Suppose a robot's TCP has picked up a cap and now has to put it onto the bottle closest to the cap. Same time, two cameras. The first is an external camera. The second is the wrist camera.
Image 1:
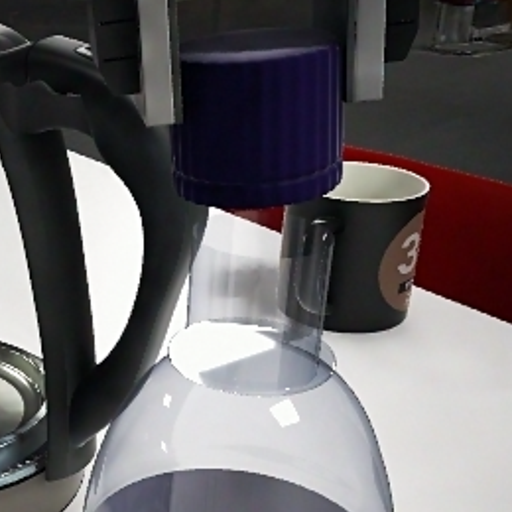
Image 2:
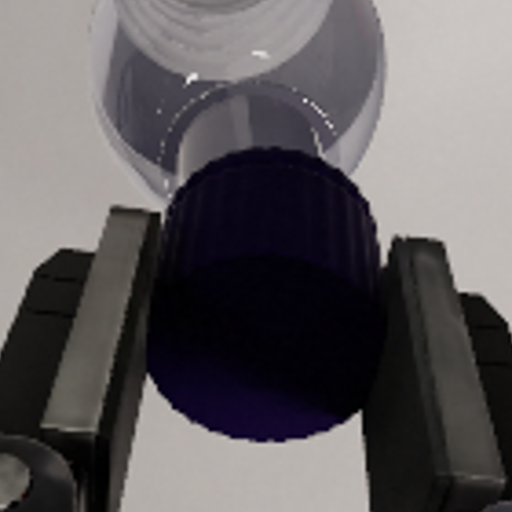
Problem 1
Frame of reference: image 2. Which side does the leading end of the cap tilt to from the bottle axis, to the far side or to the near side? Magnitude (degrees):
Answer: Far side, 1.5 degrees
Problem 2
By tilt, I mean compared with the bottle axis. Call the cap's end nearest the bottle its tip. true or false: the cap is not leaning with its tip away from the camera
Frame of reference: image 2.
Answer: false
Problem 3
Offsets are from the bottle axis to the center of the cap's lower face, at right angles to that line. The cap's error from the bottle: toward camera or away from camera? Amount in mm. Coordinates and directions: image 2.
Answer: Toward camera, 5.9 mm.
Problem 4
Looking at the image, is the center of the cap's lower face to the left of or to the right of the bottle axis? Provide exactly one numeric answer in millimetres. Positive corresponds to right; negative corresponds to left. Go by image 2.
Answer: +1.1
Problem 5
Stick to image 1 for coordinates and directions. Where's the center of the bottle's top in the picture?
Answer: [250, 350]
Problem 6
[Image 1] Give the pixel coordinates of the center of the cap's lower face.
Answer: [256, 183]
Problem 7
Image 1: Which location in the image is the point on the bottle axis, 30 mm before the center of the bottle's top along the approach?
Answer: [265, 198]
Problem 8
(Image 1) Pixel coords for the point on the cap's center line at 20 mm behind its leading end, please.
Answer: [253, 72]
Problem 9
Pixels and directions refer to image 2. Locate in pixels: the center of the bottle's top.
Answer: [250, 166]
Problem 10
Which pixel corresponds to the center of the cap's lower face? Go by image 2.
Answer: [269, 238]
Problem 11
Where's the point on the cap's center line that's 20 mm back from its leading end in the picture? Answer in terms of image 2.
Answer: [265, 329]
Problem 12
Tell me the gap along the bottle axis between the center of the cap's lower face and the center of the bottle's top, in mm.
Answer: 30.8 mm
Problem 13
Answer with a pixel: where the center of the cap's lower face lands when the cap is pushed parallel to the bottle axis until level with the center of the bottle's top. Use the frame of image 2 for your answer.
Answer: [252, 135]
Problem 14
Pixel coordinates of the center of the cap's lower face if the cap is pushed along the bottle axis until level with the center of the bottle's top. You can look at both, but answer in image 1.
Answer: [241, 337]
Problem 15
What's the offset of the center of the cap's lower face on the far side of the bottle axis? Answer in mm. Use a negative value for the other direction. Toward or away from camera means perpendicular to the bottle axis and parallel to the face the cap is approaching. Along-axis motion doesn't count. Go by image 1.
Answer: +5.7
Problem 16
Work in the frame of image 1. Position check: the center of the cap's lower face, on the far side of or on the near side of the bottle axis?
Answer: Far side
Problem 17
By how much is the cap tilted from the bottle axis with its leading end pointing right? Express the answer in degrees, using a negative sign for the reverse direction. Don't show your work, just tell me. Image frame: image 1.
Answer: +6.1
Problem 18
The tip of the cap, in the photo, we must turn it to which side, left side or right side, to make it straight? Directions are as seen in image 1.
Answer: left
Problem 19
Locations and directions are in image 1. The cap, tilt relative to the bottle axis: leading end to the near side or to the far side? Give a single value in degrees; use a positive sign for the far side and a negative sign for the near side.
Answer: +1.7
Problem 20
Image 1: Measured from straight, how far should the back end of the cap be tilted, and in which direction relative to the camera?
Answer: 1.7°, away from the camera
